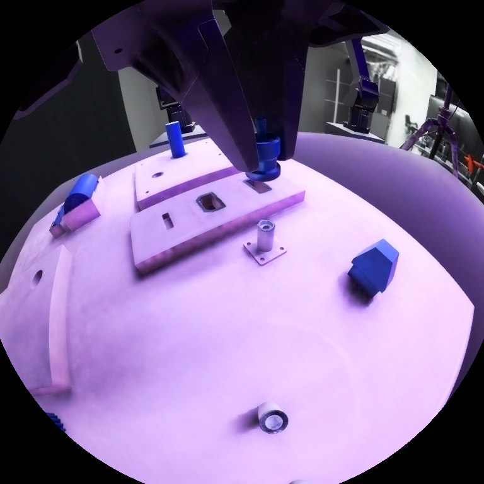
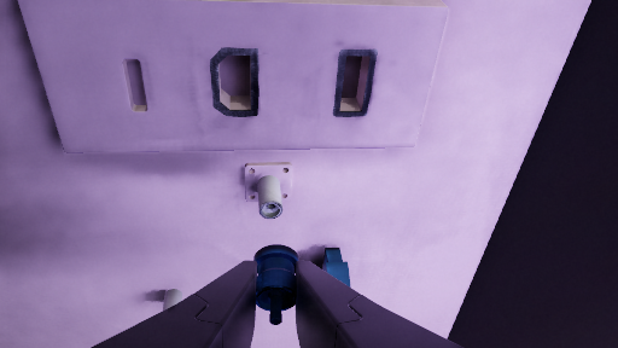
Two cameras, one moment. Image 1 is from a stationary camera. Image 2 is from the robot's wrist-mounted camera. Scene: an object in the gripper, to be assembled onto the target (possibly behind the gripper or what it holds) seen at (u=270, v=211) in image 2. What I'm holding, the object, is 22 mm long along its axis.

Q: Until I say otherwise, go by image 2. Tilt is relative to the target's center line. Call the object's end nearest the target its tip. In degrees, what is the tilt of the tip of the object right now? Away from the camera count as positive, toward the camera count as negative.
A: -3°
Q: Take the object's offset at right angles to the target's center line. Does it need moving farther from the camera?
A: Yes.
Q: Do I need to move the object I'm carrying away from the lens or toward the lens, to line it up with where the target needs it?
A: I need to move it away from the lens.
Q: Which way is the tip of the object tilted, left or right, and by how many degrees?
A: Right, 5 degrees
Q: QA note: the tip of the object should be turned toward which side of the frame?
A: Left
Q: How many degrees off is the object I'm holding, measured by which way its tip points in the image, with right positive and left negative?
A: 5°
